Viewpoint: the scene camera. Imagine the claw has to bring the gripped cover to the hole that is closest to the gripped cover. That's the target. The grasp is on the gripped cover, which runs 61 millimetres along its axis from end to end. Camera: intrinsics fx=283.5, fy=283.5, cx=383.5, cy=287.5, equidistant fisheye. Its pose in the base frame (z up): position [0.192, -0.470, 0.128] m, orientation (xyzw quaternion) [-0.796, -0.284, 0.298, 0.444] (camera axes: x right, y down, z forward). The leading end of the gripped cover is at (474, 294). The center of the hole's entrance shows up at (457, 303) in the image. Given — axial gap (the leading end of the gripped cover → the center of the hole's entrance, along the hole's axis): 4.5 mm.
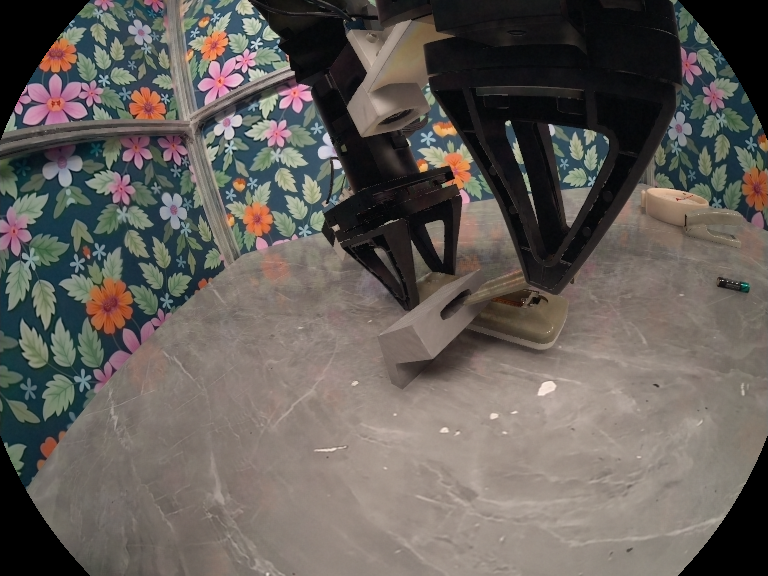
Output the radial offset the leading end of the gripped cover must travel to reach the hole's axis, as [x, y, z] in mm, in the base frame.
[-0.7, -10.7, 1.1]

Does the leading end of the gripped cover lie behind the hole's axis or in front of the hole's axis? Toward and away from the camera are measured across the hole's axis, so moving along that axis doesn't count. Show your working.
Leading end at (474, 294), hole at (457, 303)
Gap along the axis ≈ 4.5 mm
Pushed straight in, it lands at (469, 296)
Its miss has a component of 13.9 px away from the viewer
Scale that way ≈ 1.31 px/mm
Offset = 13.9 / 1.31 = 10.6 mm
So: behind

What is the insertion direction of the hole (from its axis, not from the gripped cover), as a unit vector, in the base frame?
[-0.86, 0.00, -0.51]

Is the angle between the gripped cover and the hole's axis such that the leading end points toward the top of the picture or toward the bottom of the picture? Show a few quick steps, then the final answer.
Leading end at (474, 294)
30 mm back along its center line: (517, 279)
If it were straight, that would be at (519, 276)
The difference has a component of 2.6 px toward the bottom of the picture
At about 2.2 px/mm, that's 2.6 / 2.2 = 1.2 mm
Its tail end leans asin(1.2 / 30) = 2° that way, so its leading end points toward the top of the picture
So: up

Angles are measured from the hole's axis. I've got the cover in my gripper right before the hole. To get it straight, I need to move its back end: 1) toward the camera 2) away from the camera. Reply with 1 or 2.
2

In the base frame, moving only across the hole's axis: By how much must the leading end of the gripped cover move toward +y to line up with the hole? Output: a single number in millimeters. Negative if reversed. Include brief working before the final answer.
Move toward the bottom of the picture ≈ 1.4 mm, along [0.49, -0.25, -0.83]
Move away from the viewer ≈ -10.6 mm, along [0.13, 0.97, -0.21]
y: 1.4 × -0.25 + -10.6 × 0.97 = -10.6 mm
So: -10.6

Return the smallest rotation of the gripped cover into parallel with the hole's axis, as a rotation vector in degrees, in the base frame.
[-2, -1, 4]

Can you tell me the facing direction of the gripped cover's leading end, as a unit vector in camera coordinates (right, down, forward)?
[-0.41, 0.23, 0.88]

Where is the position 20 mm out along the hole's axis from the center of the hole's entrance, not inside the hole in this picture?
(484, 293)

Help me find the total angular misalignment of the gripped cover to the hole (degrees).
5
